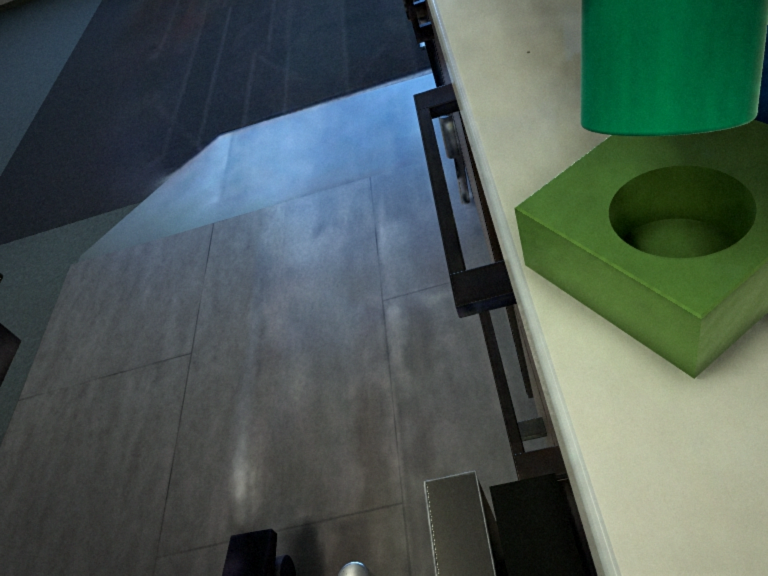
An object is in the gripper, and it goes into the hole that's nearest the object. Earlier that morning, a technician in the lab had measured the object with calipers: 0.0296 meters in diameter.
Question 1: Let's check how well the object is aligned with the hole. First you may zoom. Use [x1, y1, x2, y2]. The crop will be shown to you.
[298, 0, 768, 470]
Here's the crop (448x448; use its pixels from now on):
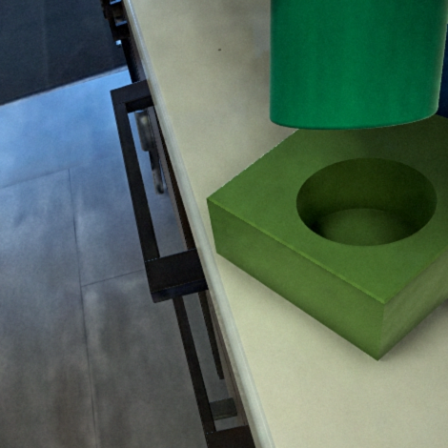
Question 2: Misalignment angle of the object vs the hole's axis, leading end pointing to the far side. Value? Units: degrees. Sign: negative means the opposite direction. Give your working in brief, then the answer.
If it were straight, the object would be seen about 54° from end-on
It's seen about 80° from end-on
Its top leans 80 - 54 = 26° to the far side, so its leading end points to the near side
So: -26
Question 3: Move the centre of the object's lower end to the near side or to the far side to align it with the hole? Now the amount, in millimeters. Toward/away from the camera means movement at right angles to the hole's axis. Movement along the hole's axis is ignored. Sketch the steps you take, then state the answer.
Leading end at (349, 115), hole at (363, 199)
Gap along the axis ≈ 32.0 mm
Pushed straight in, it lands at (344, 230)
Its miss has a component of 31.1 px to the near side
Scale that way ≈ 2.99 px/mm
Offset = 31.1 / 2.99 = 10.4 mm
So: 10.4 mm to the far side
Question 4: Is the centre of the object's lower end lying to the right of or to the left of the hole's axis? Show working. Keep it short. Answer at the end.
Leading end at (349, 115), hole at (363, 199)
Gap along the axis ≈ 32.0 mm
Pushed straight in, it lands at (344, 230)
Its miss has a component of 17.2 px left
Scale that way ≈ 4.64 px/mm
Offset = 17.2 / 4.64 = 3.7 mm
So: Left
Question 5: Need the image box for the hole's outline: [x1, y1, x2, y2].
[296, 158, 436, 246]
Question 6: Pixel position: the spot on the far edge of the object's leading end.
(350, 104)
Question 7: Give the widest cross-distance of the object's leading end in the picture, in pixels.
168
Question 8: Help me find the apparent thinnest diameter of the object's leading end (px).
26
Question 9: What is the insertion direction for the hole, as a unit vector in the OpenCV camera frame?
[0.29, 0.64, 0.71]
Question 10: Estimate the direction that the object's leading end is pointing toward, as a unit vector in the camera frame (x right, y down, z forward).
[0.11, 0.92, 0.38]
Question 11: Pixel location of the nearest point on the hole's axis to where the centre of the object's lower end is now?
(371, 83)
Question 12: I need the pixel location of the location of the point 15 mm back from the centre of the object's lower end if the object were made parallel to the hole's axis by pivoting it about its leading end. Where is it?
(351, 45)
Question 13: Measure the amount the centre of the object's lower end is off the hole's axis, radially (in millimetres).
11.1
